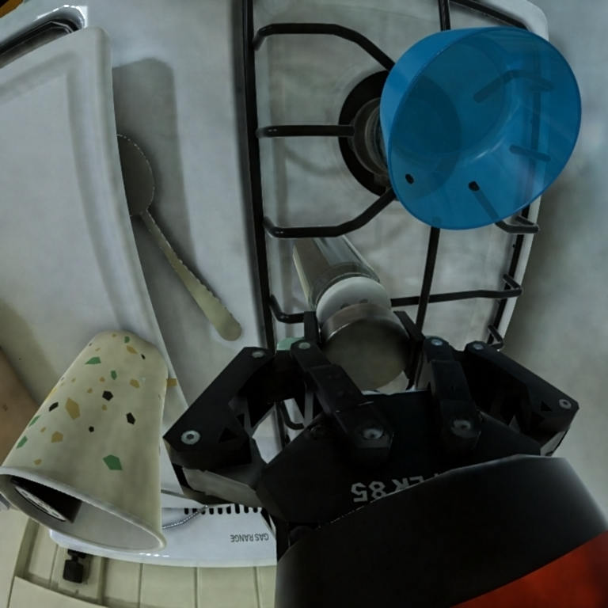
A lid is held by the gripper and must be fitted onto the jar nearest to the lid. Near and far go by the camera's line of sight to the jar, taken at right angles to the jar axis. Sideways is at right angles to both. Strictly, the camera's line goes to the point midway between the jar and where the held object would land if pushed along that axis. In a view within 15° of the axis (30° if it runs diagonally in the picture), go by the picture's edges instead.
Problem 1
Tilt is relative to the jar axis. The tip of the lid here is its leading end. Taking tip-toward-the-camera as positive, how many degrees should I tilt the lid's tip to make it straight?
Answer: 6 degrees
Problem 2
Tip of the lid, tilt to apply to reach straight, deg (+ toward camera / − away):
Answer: 6°
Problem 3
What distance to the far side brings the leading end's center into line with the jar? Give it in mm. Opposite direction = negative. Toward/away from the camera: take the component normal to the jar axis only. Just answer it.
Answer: -7.6
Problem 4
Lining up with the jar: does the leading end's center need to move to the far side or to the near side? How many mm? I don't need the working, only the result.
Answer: near side, 7.6 mm
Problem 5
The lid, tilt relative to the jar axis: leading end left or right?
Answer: right
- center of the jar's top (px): [356, 316]
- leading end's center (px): [361, 341]
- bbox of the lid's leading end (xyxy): [317, 302, 403, 375]
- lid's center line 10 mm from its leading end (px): [364, 353]
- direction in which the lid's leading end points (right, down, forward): [-0.03, -0.46, 0.89]
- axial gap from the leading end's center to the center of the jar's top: 10.2 mm
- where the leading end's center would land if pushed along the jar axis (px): [355, 329]
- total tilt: 7 deg
